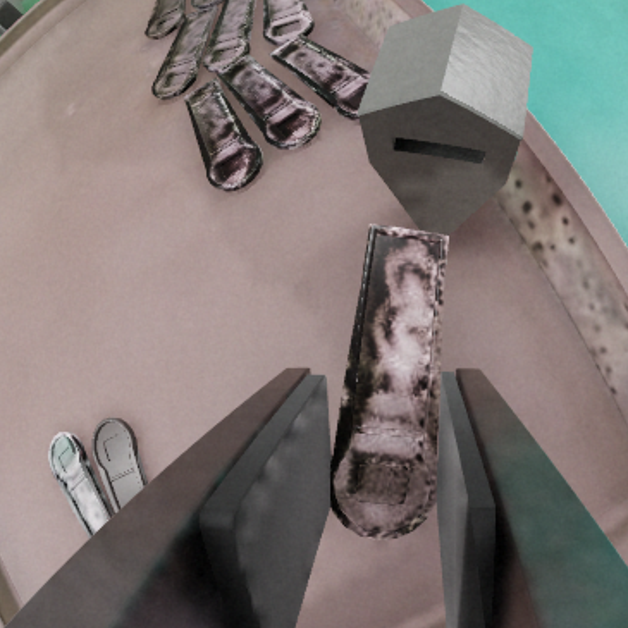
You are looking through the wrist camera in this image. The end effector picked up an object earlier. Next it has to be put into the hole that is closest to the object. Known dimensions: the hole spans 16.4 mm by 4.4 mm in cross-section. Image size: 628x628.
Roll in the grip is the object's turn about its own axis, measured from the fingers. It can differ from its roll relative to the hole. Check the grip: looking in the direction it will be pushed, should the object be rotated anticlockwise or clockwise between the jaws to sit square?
It should be rotated anticlockwise between the jaws.
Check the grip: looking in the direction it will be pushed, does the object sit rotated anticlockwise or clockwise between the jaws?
It sits rotated clockwise between the jaws.
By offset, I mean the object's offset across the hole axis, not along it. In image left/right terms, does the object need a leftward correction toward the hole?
No
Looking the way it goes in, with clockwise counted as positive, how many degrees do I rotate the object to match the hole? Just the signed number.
-12
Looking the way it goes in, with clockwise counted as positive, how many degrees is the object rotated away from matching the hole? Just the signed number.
+12
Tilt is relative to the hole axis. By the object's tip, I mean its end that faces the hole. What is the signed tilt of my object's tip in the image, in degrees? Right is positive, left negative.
-5°
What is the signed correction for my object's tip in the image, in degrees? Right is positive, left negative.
5°
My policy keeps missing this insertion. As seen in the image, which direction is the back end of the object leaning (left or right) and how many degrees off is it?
Right, 5 degrees
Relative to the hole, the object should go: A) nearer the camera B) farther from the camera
A
